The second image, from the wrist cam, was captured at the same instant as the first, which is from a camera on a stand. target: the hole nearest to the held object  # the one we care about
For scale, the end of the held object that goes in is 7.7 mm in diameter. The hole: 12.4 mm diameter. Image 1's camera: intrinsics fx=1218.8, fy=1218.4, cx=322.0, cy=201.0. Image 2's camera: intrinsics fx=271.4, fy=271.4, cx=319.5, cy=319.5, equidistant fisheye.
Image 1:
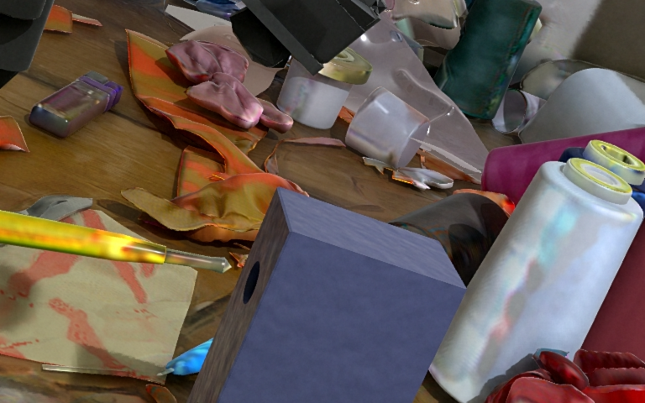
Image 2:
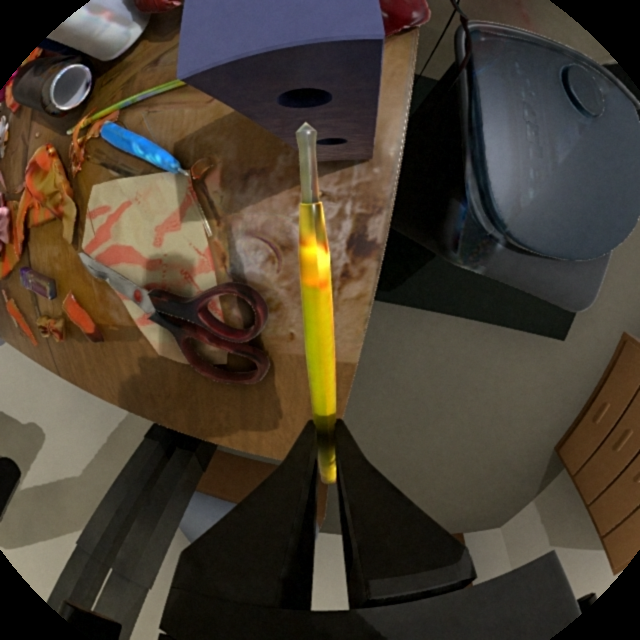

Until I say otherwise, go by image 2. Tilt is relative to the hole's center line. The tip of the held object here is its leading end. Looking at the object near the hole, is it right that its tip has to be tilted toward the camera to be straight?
No
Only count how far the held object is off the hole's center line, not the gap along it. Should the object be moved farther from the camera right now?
Yes
